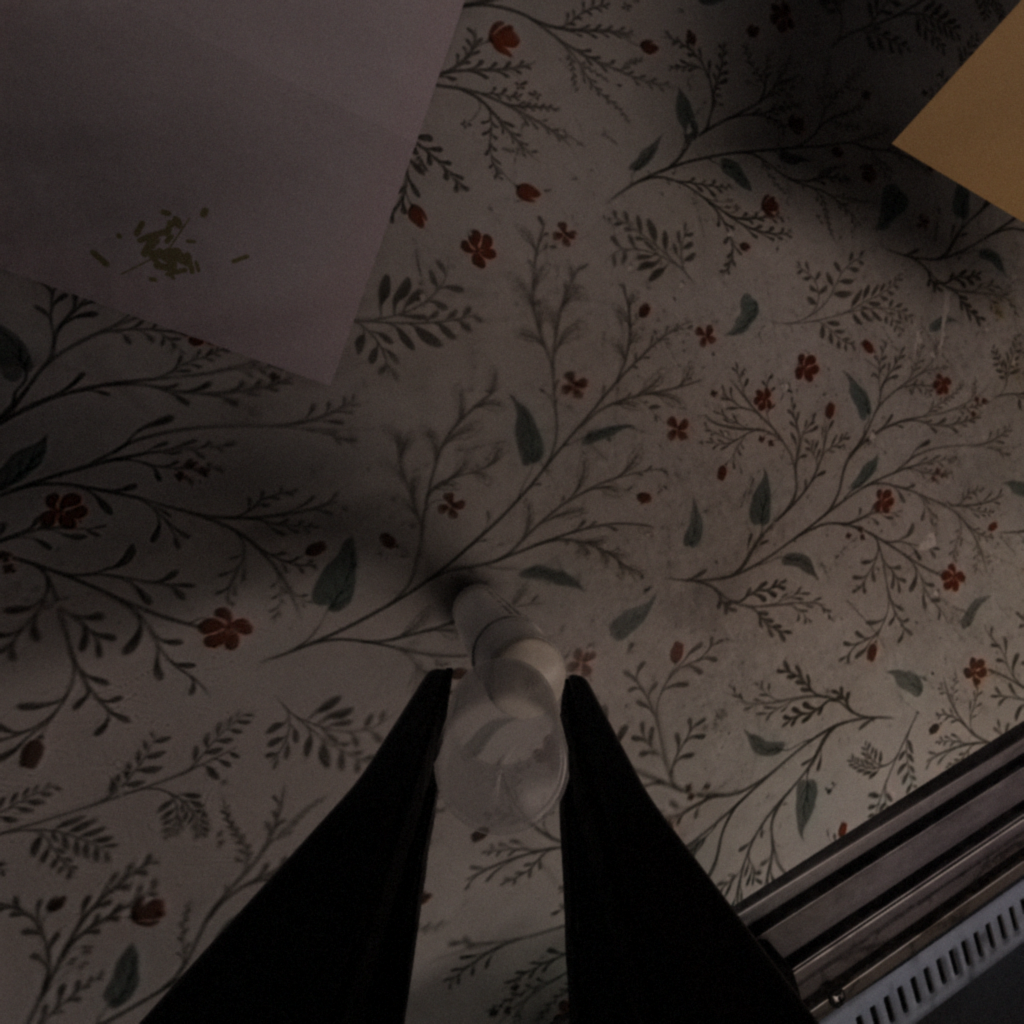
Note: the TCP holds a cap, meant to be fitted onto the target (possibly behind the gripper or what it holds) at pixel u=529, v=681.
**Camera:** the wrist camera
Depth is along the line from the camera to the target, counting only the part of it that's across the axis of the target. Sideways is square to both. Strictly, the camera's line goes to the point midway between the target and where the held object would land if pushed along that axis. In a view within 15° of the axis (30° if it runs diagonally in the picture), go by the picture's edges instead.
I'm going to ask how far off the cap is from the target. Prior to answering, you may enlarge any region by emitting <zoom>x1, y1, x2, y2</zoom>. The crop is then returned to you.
<zoom>370, 540, 630, 800</zoom>
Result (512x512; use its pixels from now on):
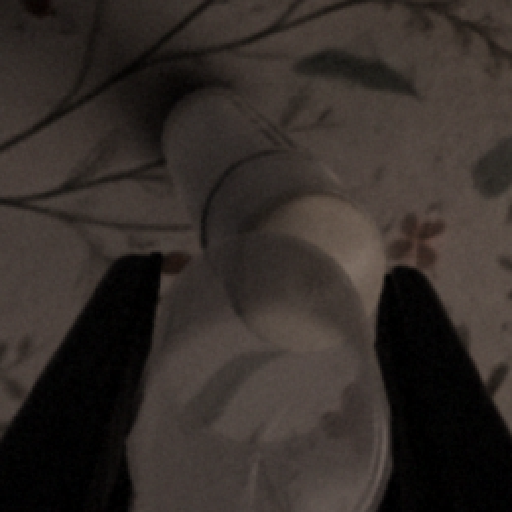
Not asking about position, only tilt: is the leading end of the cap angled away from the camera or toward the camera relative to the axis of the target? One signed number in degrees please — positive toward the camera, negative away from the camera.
-9
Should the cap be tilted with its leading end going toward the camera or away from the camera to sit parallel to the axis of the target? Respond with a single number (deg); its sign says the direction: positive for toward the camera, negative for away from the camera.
9
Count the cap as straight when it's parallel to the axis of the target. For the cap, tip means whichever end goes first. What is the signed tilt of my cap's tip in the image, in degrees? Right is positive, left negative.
9°
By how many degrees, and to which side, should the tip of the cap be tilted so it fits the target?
9° to the left
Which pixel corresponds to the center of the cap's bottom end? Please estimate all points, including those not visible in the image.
[262, 339]
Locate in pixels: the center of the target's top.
[314, 278]
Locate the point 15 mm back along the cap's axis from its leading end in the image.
[261, 396]
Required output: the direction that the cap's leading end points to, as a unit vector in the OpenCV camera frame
[-0.01, 0.05, 1.00]
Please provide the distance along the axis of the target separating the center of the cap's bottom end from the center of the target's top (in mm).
12.5
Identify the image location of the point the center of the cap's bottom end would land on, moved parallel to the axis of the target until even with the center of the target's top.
[243, 299]
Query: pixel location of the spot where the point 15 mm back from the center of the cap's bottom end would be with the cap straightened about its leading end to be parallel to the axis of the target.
[292, 402]
